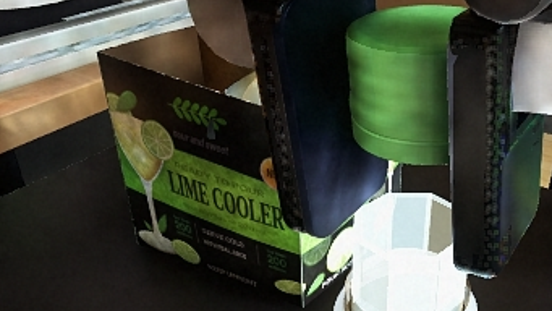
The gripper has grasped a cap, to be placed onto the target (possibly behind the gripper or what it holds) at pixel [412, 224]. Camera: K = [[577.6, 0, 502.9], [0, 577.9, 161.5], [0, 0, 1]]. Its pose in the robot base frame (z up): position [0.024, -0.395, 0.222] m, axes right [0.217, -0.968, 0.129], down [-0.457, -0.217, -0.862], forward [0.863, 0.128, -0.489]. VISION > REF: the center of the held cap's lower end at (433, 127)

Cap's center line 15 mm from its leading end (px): (431, 38)
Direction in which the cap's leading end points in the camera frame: [-0.03, 0.88, 0.48]
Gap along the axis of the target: 16.1 mm
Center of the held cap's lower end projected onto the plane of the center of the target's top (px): (427, 207)

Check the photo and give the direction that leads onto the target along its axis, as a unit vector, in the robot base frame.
[0.00, 0.00, -1.00]

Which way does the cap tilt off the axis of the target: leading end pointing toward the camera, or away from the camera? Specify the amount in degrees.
Toward, 1.3°

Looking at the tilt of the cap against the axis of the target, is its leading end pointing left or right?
Right

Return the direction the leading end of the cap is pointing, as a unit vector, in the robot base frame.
[0.01, -0.10, -0.99]

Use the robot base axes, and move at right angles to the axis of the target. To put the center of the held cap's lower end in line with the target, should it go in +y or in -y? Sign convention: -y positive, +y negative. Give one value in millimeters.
-0.7

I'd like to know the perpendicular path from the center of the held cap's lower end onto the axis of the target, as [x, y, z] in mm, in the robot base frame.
[-5.7, 0.7, 0.0]

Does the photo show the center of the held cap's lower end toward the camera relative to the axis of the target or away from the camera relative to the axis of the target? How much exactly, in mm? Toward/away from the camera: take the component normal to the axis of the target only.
Away, 5.2 mm

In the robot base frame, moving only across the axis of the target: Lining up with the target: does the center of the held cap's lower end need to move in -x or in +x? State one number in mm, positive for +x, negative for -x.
-5.7
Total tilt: 5.8°
